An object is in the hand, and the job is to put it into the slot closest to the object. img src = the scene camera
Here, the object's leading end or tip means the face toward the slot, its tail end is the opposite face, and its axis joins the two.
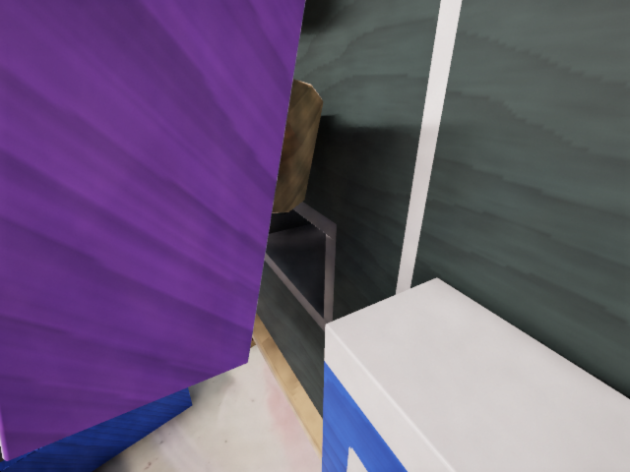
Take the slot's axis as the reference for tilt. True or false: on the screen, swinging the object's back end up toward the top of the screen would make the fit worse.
True
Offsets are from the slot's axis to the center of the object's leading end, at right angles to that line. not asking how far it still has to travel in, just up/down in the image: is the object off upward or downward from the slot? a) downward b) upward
b
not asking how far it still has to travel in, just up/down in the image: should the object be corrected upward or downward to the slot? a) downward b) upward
a
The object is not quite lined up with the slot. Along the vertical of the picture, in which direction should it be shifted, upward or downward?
Downward
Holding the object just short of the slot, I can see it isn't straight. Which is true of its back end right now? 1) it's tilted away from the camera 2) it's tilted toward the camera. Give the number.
2
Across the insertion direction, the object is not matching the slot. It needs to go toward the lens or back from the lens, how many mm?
Back from the lens, 15.6 mm.
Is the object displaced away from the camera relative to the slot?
No
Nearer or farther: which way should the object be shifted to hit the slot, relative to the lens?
Farther
